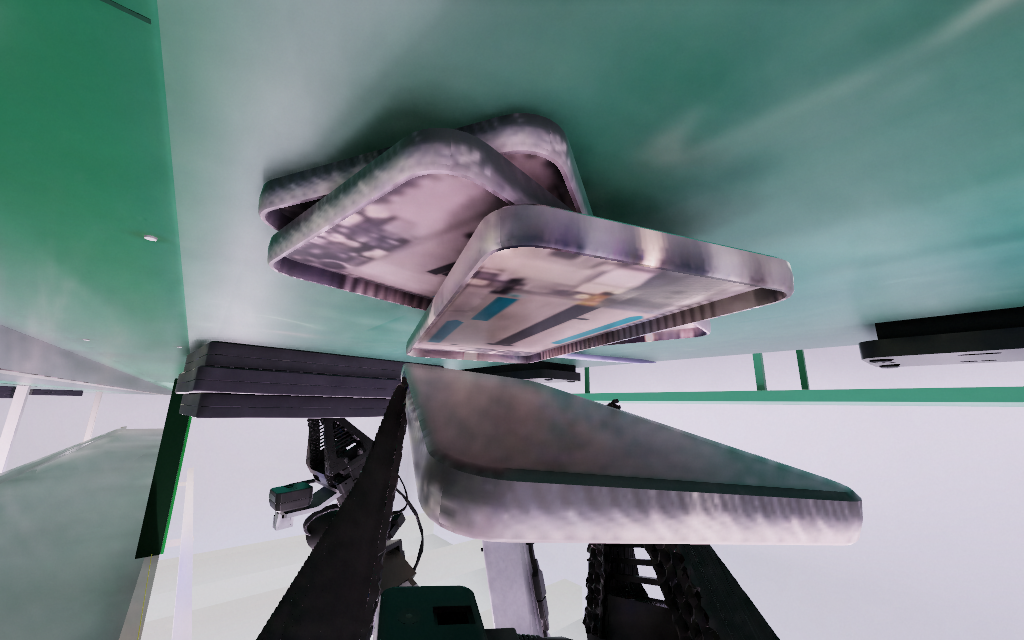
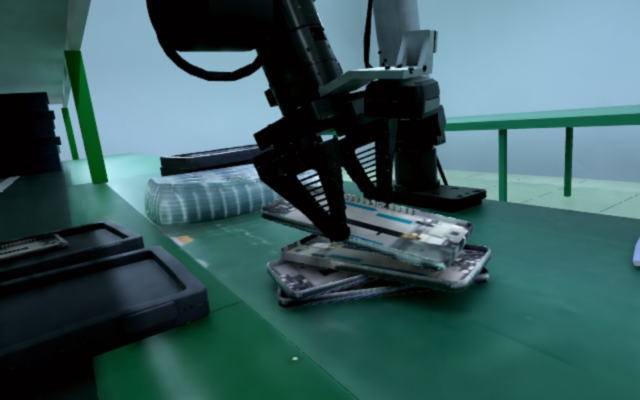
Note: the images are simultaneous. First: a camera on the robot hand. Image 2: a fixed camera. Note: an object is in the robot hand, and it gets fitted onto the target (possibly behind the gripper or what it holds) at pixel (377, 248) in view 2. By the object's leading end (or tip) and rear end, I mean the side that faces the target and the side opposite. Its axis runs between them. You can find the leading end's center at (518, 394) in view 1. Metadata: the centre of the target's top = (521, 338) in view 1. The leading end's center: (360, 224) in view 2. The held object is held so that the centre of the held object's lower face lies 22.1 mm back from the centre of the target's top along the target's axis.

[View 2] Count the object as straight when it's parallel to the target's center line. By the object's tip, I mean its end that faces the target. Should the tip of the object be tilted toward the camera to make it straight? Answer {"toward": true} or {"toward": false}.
{"toward": true}

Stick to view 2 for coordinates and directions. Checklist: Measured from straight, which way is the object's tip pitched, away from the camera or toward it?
The tip is pitched 10° away from the camera.

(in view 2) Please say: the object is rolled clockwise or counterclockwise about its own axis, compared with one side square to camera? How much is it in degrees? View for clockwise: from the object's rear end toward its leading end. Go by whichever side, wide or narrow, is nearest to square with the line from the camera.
Clockwise, 28°

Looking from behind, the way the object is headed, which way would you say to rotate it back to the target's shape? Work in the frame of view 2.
Clockwise.

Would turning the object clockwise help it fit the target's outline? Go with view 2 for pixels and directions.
Yes.

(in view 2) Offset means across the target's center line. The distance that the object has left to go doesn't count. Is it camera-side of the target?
No.

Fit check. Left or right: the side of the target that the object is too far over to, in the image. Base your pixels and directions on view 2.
Left

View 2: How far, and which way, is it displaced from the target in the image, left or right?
12.3 mm left

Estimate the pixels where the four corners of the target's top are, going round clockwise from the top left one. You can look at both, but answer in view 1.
(494, 233), (816, 293), (528, 364), (403, 356)

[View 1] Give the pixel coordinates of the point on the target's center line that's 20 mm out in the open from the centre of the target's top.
(520, 389)

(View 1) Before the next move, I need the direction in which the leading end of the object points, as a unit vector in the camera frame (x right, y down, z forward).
[0.16, -0.98, 0.09]

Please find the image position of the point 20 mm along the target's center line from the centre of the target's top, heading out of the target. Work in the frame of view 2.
(375, 226)

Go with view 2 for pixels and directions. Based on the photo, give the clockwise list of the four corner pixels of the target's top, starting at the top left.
(274, 251), (325, 227), (493, 246), (463, 283)

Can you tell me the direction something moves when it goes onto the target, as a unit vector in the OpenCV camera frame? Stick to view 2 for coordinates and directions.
[0.10, 0.97, 0.20]

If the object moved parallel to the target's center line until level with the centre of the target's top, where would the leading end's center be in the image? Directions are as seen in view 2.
(362, 249)

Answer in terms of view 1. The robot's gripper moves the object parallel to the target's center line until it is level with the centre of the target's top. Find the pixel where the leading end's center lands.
(519, 332)
